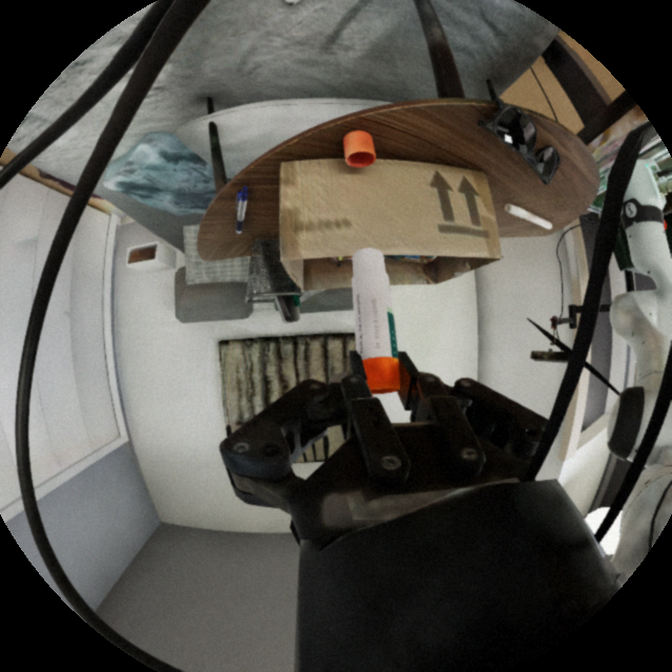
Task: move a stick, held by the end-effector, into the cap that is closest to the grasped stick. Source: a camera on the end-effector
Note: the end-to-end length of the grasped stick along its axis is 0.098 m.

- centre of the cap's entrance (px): [360, 159]
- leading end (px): [367, 257]
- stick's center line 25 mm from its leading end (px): [371, 286]
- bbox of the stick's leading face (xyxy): [352, 248, 383, 266]
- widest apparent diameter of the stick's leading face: 31 px
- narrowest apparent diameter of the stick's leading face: 18 px
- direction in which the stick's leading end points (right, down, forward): [-0.03, -0.94, 0.34]
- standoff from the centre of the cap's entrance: 92 mm
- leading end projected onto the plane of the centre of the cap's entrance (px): [355, 157]
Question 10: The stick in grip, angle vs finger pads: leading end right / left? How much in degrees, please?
2 degrees left
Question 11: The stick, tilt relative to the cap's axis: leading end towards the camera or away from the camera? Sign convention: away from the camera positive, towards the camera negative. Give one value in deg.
+22
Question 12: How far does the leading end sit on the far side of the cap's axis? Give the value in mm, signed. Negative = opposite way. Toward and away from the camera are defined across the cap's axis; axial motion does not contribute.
-4
